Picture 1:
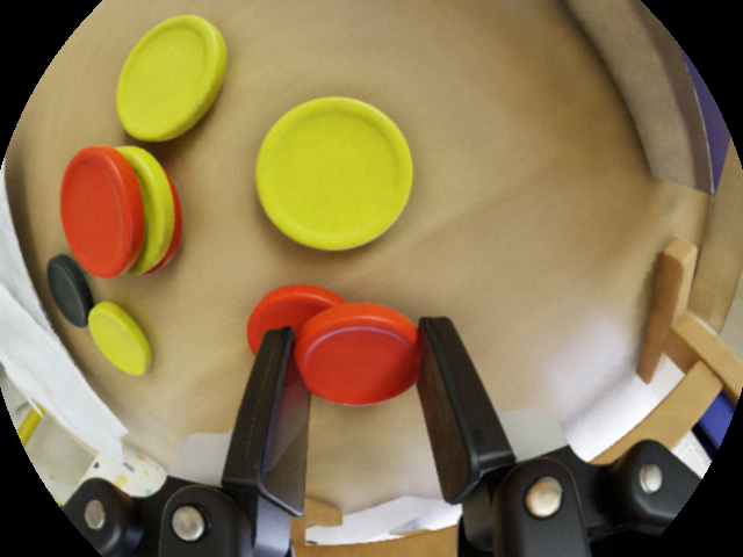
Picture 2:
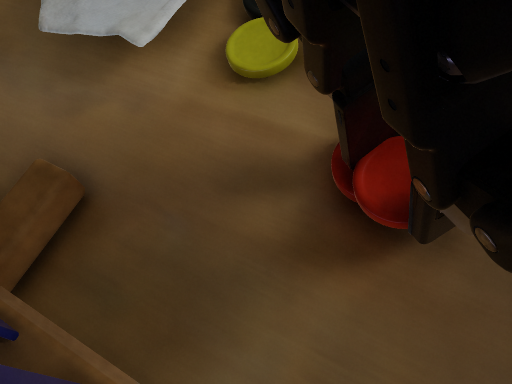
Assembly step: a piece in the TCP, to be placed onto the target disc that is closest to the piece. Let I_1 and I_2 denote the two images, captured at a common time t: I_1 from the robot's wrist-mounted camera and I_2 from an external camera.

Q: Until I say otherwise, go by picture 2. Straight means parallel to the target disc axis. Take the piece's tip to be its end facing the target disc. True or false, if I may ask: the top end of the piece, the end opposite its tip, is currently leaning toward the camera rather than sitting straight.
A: True

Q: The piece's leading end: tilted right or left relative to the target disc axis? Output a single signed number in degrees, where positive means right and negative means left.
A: 2

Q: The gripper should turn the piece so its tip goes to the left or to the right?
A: So the tip goes to the left.

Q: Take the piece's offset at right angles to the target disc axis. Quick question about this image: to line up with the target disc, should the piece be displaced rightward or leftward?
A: It should be displaced leftward.

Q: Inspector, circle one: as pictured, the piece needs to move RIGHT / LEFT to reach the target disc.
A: Left

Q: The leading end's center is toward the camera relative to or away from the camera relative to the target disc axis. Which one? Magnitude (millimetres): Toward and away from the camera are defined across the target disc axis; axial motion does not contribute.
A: 11 mm toward

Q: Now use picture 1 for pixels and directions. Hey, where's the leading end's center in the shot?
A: (359, 353)

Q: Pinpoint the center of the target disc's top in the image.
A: (303, 346)

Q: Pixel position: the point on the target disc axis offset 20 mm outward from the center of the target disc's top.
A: (291, 408)

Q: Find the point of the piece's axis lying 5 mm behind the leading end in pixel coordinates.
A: (359, 368)

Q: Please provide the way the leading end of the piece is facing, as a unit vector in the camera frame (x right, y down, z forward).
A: [-0.07, -0.49, 0.87]

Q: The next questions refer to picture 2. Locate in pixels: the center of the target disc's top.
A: (376, 159)

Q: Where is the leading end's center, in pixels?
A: (403, 184)

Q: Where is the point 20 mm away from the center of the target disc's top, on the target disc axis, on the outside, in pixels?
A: (376, 125)

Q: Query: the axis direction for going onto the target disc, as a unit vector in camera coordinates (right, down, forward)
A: [0.22, 0.47, 0.85]

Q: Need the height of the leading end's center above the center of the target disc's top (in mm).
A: 3

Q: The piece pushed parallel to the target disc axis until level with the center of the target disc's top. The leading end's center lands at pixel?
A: (402, 189)

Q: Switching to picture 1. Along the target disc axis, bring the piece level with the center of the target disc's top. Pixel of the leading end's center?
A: (358, 345)
